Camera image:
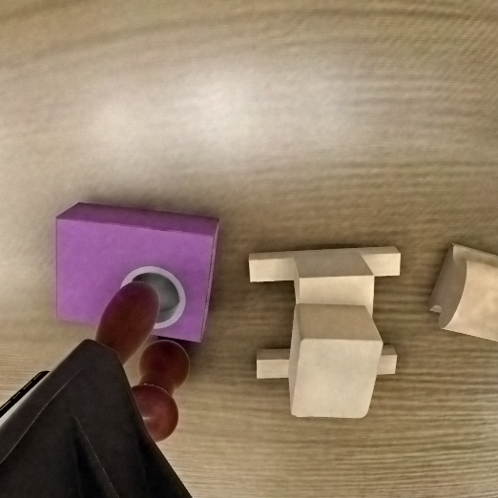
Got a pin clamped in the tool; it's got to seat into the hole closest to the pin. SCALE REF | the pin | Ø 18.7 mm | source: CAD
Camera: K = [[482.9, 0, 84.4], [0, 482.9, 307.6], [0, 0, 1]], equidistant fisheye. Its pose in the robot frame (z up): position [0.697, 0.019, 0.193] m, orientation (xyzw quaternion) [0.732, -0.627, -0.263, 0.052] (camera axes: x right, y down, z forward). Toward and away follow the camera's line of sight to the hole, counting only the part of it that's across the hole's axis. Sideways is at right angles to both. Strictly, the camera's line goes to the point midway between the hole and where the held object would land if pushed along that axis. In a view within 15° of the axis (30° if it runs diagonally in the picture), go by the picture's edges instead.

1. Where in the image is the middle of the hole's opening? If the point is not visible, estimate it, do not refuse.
(152, 298)
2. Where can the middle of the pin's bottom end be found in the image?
(139, 299)
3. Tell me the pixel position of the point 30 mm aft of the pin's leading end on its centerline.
(120, 334)
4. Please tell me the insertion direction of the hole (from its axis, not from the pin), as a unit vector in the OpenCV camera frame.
[0.32, -0.41, 0.86]
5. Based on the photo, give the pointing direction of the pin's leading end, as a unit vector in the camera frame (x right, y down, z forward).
[0.32, -0.41, 0.85]
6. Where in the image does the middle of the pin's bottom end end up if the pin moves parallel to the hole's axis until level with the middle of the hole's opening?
(144, 291)
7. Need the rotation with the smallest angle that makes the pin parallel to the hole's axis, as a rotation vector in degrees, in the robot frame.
[0, 0, 0]
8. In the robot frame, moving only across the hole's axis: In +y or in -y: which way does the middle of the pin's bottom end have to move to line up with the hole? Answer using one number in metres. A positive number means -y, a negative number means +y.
0.0035
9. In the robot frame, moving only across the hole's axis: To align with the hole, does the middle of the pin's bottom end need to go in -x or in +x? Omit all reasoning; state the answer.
-x
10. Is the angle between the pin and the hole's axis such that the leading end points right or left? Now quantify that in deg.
0°
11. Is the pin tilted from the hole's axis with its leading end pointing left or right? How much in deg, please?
0°
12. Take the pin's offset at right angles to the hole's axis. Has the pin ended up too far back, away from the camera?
No
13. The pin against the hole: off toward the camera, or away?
toward the camera
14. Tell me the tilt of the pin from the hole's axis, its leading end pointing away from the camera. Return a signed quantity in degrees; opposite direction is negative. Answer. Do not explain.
0
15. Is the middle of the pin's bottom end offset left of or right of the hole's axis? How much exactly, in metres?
left, 0.0040 m
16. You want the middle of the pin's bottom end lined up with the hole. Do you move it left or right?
right
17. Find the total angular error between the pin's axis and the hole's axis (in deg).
0°
